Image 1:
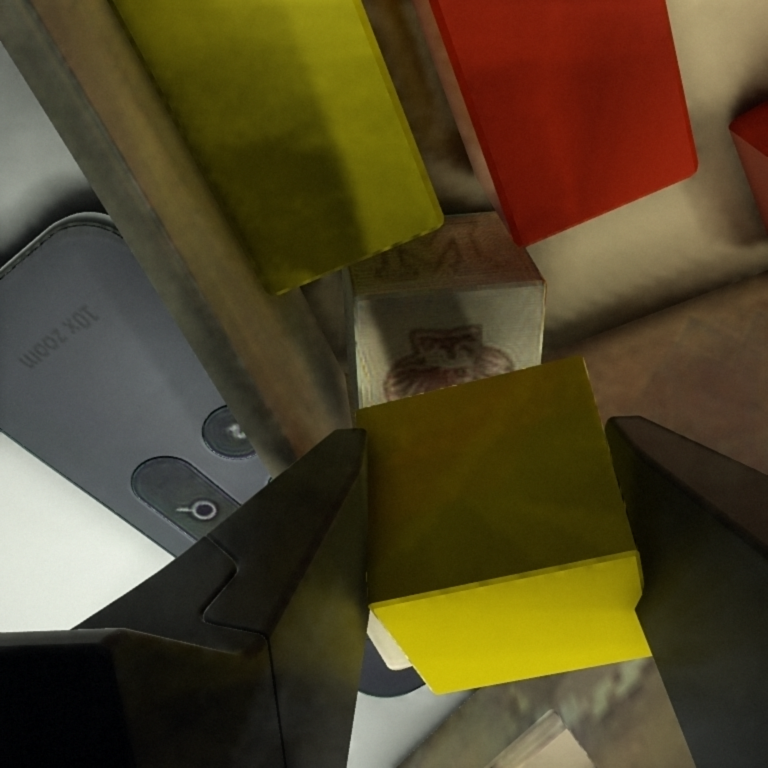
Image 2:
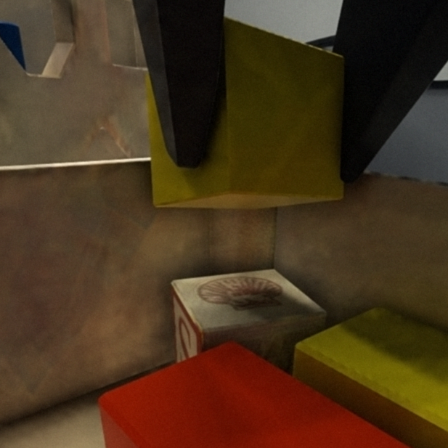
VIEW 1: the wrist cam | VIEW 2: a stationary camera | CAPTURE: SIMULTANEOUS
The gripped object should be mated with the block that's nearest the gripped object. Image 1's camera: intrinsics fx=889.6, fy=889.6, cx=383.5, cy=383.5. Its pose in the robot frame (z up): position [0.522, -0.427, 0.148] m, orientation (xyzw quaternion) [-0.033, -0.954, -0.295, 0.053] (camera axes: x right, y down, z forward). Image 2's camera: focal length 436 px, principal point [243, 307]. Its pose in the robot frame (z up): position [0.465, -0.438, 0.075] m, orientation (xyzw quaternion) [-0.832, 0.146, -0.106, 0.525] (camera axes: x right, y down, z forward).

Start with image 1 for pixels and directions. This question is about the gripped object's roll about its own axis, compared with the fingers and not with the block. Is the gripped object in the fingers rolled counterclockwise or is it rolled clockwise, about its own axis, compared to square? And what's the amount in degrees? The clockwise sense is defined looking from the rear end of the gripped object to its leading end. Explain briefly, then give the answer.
Across its leading end, its midline runs from [386, 467] to [595, 419]
Square in the fingers, that would run from [382, 453] to [595, 434]
So it's rolled about 14° counterclockwise
So: 14° counterclockwise
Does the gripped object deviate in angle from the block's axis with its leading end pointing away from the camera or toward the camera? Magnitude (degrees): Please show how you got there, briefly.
Leading end at [488, 443]
20 mm back along its center line: [513, 577]
If it were straight, that would be at [525, 548]
The difference has a component of 29.4 px away from the camera
At about 5.77 px/mm, that's 29.4 / 5.77 = 5.1 mm
Its rear end leans asin(5.1 / 20) = 15° that way, so its leading end points toward the camera
So: 15° toward
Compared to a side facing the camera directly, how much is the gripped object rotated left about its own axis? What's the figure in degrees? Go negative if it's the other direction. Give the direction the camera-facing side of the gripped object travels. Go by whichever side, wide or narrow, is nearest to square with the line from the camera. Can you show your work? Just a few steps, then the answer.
Across its leading end, its midline runs from [386, 467] to [595, 419]
Square to the camera, that would run from [384, 461] to [596, 425]
So it's rolled about 6° left
So: 6
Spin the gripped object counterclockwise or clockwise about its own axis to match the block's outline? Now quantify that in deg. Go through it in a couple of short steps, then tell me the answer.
Across its leading end, its midline runs from [386, 467] to [595, 419]
Matched to the block, that would run from [382, 450] to [594, 437]
So it's rolled about 17° counterclockwise
So: 17° clockwise
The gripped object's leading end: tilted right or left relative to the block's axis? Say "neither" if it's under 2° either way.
right
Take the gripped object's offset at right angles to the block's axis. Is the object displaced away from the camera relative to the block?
No
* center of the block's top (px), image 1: [450, 371]
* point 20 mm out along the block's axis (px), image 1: [476, 449]
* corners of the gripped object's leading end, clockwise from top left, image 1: [353, 407], [582, 351], [606, 475], [414, 517]
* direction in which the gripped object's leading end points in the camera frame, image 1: [-0.07, -0.77, 0.63]
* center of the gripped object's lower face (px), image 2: [245, 203]
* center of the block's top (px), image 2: [243, 294]
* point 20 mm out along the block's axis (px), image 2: [245, 210]
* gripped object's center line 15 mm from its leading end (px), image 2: [243, 128]
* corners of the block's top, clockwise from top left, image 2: [169, 279], [274, 267], [329, 311], [200, 331]
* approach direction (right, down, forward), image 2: [-0.02, 0.90, 0.43]
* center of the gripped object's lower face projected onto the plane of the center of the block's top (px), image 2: [243, 299]
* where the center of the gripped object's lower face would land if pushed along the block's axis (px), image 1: [457, 356]
